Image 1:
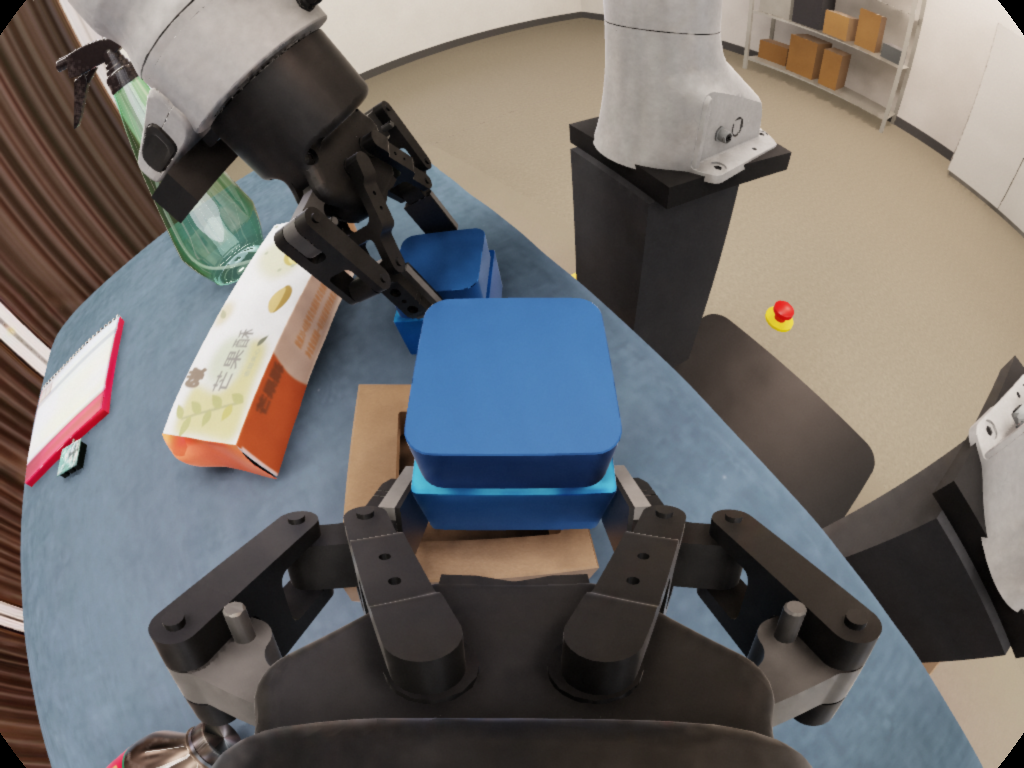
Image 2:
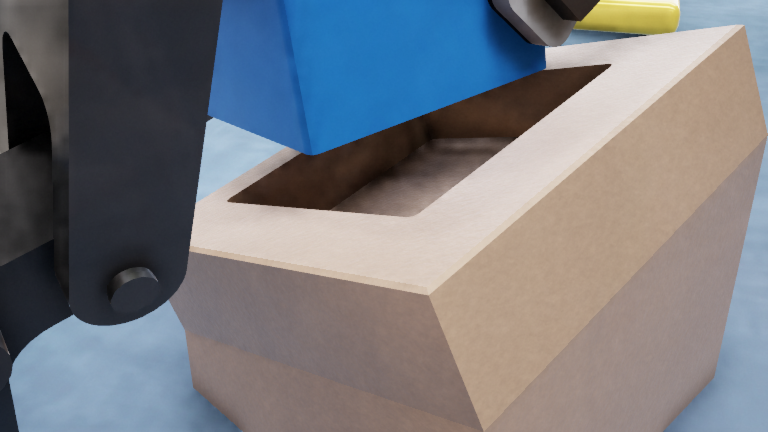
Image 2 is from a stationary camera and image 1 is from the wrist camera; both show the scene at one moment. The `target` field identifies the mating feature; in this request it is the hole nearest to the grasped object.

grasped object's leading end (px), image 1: x=514, y=456
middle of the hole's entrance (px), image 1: x=473, y=469
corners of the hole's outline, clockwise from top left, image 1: x=398, y=411, x=534, y=410, x=562, y=533, x=395, y=541
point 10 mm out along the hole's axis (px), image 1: x=474, y=455
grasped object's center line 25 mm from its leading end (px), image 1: x=513, y=424
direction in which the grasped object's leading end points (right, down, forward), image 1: [0.01, 0.59, 0.81]
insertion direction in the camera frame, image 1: [-0.15, 0.71, 0.69]
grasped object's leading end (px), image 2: x=355, y=85
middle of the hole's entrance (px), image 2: x=411, y=135
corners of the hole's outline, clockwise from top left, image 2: x=223, y=201, x=410, y=83, x=615, y=63, x=413, y=217
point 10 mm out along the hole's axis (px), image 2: x=396, y=94
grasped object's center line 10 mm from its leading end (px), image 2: x=348, y=44
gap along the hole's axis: 12 mm
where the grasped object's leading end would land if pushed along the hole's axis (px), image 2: x=373, y=132
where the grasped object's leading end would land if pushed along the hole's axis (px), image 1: x=509, y=472
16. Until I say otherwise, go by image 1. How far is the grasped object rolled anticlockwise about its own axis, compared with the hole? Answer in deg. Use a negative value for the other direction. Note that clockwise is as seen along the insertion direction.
-8
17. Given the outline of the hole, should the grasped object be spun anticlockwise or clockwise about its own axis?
anticlockwise
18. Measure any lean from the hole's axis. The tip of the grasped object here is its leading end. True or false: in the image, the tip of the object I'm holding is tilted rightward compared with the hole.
True
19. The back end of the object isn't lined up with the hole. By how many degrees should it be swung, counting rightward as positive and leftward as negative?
+8°
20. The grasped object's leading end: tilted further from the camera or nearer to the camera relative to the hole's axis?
further
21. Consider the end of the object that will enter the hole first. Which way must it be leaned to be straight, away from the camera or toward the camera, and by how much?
Toward the camera, 10°
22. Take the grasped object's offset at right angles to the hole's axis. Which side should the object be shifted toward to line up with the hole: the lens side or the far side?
the lens side
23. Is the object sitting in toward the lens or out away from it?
out
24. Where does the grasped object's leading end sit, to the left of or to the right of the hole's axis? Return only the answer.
right
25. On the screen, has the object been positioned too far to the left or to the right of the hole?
It has been positioned too far to the right.
